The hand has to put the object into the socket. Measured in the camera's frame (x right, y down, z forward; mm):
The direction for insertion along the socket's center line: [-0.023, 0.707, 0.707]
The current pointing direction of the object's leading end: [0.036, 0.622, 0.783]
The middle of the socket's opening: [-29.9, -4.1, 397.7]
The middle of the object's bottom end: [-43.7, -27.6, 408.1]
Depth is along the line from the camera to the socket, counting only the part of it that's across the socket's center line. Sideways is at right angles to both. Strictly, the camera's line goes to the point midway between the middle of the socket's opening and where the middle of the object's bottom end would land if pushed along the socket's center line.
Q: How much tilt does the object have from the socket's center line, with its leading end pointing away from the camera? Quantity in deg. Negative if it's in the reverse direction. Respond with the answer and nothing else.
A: 6
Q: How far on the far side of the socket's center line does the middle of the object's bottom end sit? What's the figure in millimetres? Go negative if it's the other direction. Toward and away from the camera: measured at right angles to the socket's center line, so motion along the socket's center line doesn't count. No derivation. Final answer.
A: 25.3
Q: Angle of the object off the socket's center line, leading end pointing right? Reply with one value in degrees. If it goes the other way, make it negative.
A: 4
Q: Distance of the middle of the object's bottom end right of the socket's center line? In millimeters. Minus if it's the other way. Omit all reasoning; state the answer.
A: -11.5
